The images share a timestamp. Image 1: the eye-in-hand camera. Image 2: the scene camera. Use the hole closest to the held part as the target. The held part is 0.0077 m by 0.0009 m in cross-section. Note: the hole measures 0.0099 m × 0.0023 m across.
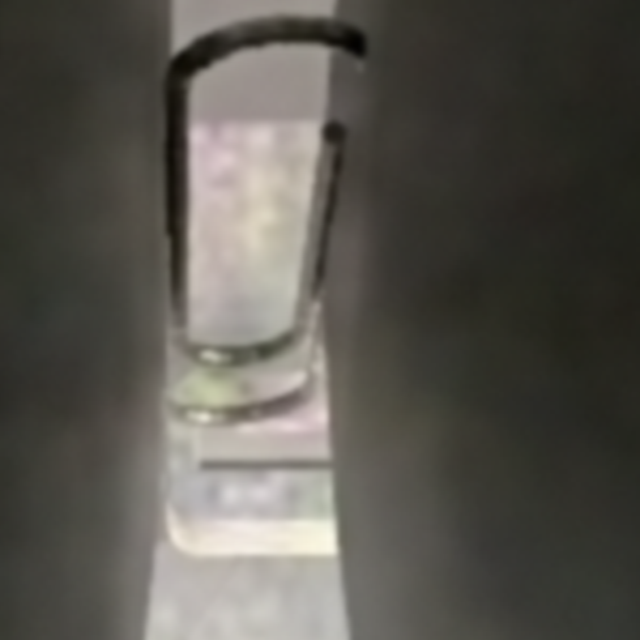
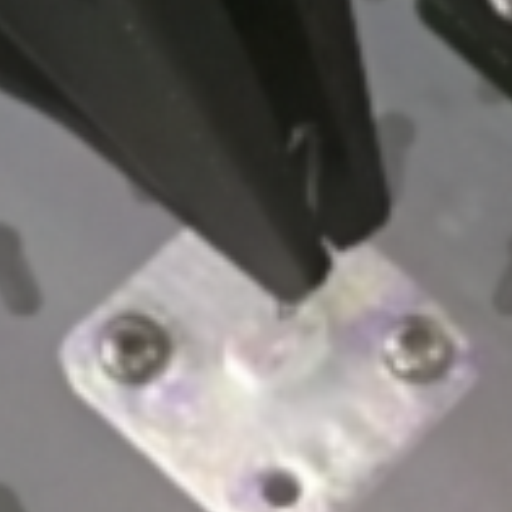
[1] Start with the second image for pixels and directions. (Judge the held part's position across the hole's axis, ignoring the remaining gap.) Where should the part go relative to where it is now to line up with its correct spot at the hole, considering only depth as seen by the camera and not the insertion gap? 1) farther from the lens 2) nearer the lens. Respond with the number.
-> 2

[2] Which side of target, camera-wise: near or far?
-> Far.

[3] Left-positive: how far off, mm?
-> -2.6 mm

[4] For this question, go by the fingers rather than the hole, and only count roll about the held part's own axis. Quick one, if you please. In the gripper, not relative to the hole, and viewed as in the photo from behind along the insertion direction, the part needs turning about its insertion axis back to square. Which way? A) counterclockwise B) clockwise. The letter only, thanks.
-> B

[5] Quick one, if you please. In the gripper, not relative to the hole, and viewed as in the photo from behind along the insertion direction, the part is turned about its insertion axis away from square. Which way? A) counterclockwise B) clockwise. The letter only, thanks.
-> A

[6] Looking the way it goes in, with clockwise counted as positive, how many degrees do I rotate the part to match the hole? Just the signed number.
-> +6

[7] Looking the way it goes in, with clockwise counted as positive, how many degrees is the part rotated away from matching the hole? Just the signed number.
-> -6

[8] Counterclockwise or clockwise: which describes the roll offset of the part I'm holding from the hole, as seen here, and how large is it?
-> Counterclockwise, 6°.
